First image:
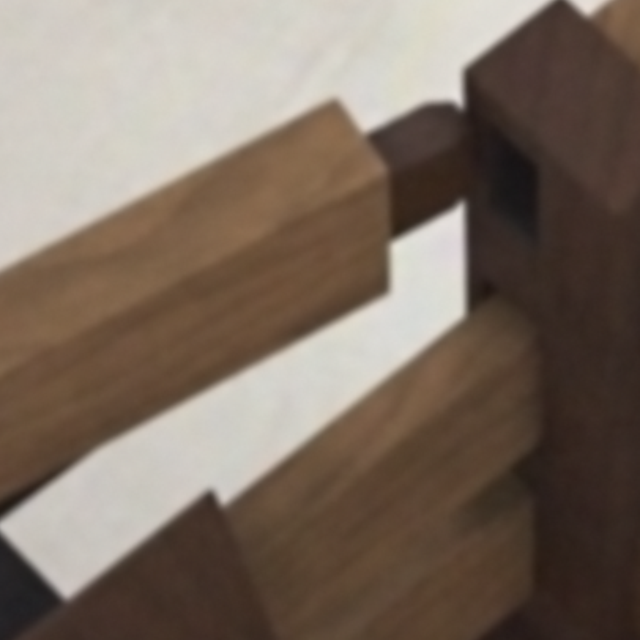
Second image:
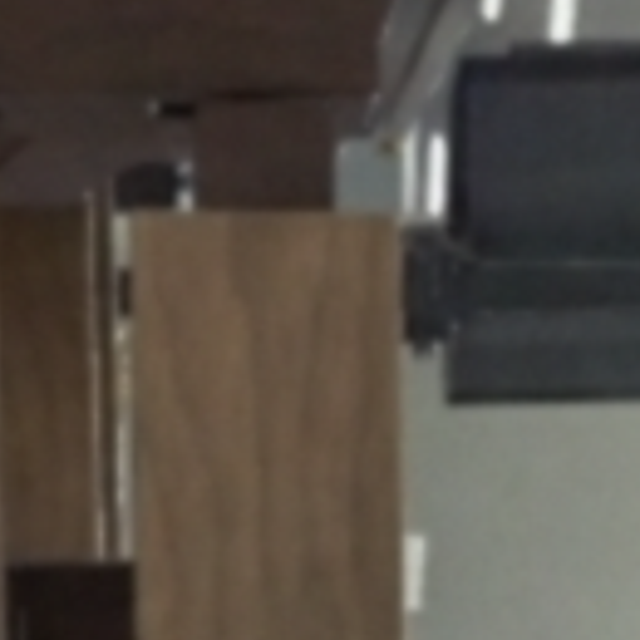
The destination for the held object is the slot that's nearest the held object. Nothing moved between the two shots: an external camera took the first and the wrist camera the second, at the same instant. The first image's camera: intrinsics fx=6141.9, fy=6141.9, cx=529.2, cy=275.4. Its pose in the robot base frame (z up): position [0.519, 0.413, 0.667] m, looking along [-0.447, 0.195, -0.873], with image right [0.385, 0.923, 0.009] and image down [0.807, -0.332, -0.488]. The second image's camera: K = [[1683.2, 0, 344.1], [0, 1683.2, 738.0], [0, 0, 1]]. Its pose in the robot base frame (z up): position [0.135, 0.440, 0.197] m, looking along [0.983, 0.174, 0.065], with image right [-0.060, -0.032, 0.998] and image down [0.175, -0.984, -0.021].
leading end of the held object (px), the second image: (261, 107)
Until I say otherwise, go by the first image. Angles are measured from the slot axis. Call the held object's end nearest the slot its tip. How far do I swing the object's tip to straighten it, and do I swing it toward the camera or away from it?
4°, away from the camera
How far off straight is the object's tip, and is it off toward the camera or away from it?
4°, toward the camera
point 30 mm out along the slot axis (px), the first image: (255, 388)
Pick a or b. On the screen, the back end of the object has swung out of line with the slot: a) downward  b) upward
b
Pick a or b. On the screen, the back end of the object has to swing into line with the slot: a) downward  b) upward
a
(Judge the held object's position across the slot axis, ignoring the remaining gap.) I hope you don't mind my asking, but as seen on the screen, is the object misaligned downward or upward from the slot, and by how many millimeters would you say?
Upward, 5.7 mm
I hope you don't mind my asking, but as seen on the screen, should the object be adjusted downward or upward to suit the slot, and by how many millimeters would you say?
Downward, 5.7 mm
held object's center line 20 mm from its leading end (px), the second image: (265, 343)
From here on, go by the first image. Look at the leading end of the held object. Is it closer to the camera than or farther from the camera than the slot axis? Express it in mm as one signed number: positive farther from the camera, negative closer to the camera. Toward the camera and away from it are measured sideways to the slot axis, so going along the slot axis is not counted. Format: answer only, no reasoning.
0.5
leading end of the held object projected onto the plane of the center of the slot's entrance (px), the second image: (261, 98)
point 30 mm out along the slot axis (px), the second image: (246, 459)
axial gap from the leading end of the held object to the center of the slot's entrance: 0.7 mm
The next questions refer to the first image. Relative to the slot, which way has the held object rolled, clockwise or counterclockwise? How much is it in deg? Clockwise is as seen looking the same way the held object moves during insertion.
0°
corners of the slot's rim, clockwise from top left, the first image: (491, 125), (535, 167), (534, 249), (491, 207)
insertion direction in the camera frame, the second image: [-0.01, -0.99, -0.16]
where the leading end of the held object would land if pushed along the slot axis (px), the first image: (471, 138)
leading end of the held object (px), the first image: (465, 142)
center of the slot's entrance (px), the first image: (512, 188)
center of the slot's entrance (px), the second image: (240, 111)
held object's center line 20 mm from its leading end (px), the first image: (269, 245)
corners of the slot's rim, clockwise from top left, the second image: (155, 103), (325, 104), (321, 118), (158, 117)
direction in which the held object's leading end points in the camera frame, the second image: [-0.02, -1.00, 0.02]
